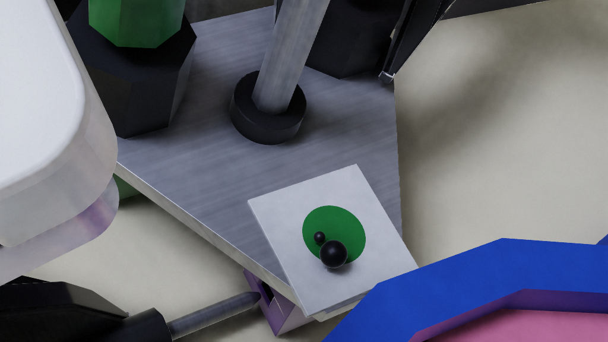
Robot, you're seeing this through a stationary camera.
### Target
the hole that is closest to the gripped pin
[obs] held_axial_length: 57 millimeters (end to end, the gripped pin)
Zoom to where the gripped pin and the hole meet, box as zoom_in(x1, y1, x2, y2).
zoom_in(160, 182, 320, 342)
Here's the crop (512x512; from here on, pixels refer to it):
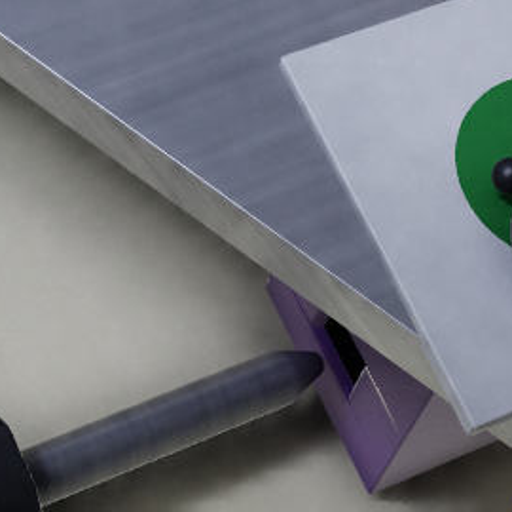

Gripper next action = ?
Move the gripped pin 0.7 mm up in the image and 1.9 mm closer to the camera. Then slide it straight in.

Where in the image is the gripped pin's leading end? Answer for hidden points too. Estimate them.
(320, 361)

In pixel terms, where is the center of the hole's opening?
(340, 345)

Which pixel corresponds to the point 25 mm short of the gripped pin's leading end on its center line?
(61, 466)

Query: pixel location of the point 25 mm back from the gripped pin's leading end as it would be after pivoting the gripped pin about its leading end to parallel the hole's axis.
(59, 462)

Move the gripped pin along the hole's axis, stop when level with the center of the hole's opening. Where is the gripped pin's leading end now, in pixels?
(336, 355)
